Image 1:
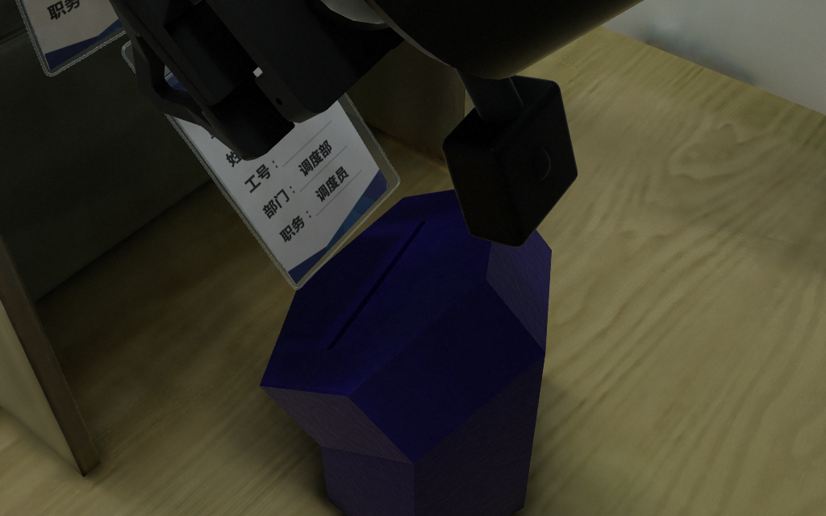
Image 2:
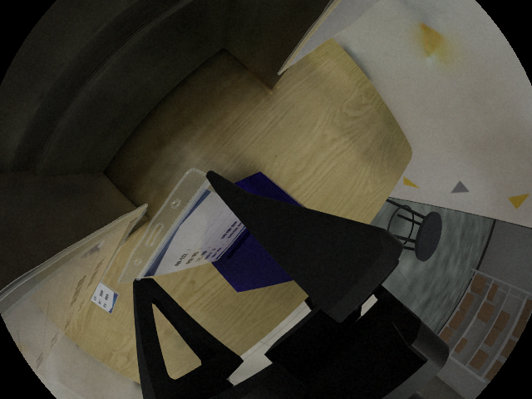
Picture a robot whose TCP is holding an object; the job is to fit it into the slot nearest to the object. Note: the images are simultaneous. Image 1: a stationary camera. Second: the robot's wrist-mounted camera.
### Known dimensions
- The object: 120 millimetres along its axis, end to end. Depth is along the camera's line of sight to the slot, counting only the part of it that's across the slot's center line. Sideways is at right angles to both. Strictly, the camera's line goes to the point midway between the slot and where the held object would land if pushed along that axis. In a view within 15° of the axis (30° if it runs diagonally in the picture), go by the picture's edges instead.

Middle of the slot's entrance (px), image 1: (378, 283)
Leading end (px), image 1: (351, 236)
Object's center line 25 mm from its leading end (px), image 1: (321, 190)
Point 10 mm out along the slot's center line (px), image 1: (365, 267)
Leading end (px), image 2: (240, 233)
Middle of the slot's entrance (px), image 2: (247, 234)
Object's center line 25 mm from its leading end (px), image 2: (229, 234)
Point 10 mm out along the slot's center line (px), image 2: (243, 234)
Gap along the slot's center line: 25 mm
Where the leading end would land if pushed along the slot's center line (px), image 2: (251, 232)
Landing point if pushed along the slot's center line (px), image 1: (386, 276)
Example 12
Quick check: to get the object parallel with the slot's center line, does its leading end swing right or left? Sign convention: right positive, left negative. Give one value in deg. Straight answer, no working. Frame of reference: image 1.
7
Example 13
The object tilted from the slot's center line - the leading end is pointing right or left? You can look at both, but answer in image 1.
Left
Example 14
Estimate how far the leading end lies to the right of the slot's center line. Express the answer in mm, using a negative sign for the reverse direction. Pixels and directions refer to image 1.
5
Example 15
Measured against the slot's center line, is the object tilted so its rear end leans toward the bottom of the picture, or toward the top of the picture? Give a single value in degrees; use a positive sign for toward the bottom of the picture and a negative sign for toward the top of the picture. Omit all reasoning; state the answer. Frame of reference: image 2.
-1
